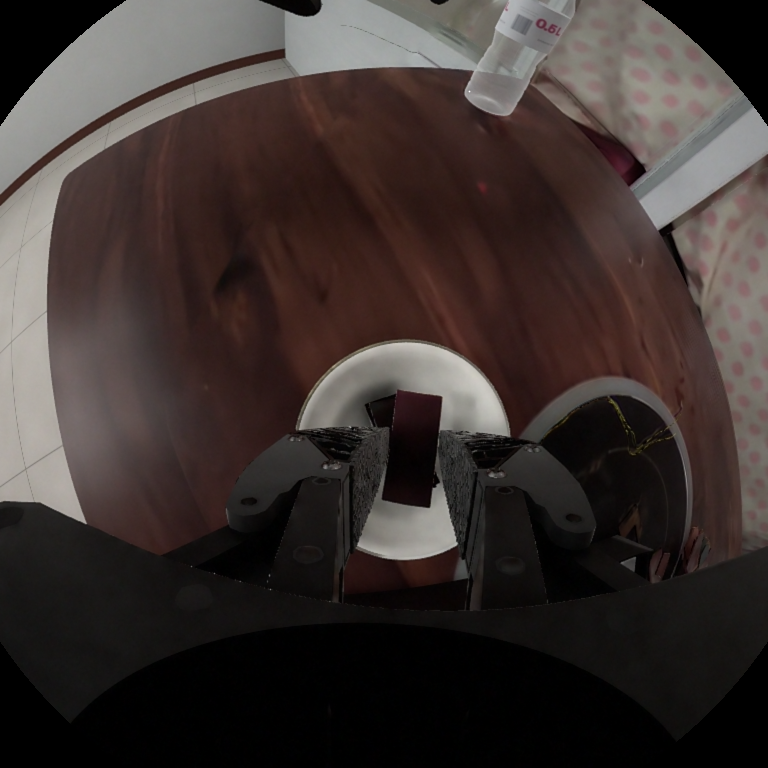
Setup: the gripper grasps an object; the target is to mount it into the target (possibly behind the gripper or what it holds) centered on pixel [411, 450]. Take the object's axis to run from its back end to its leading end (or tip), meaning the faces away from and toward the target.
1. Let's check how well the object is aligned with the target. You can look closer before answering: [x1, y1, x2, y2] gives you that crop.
[210, 240, 590, 620]
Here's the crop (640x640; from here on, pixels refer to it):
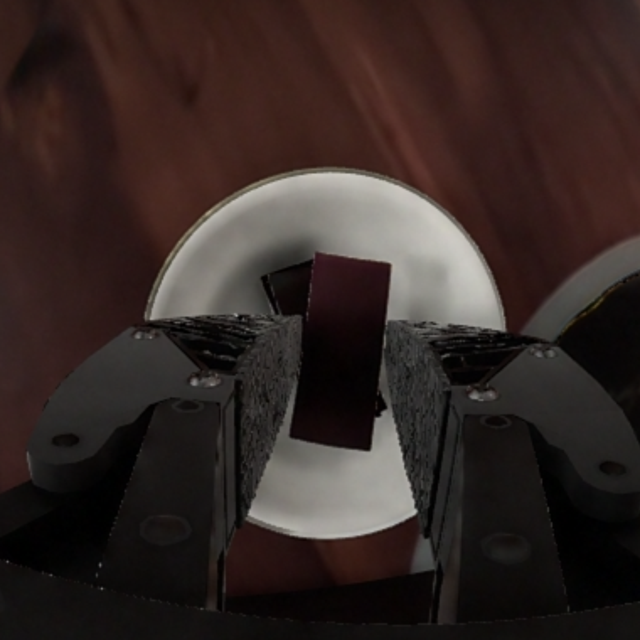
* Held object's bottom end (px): [342, 351]
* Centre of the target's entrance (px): [339, 353]
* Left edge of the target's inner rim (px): [156, 352]
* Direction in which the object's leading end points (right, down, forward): [0.08, 0.26, 0.96]
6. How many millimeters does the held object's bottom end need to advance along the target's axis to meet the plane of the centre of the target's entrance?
Can't tell exactly from nearly end-on: probably 0 to 13 mm. A side view would settle it.
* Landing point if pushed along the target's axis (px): [335, 350]
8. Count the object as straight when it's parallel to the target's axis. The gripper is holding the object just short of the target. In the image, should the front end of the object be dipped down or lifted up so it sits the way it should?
up
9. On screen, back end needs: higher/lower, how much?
Lower, 5°
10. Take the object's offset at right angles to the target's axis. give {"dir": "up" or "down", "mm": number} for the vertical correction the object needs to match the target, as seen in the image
{"dir": "down", "mm": 1.0}
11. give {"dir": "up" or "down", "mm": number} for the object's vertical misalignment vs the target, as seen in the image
{"dir": "up", "mm": 1.0}
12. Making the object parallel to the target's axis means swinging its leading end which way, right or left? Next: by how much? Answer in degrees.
Left, 14°
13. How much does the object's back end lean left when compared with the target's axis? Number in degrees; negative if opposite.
14
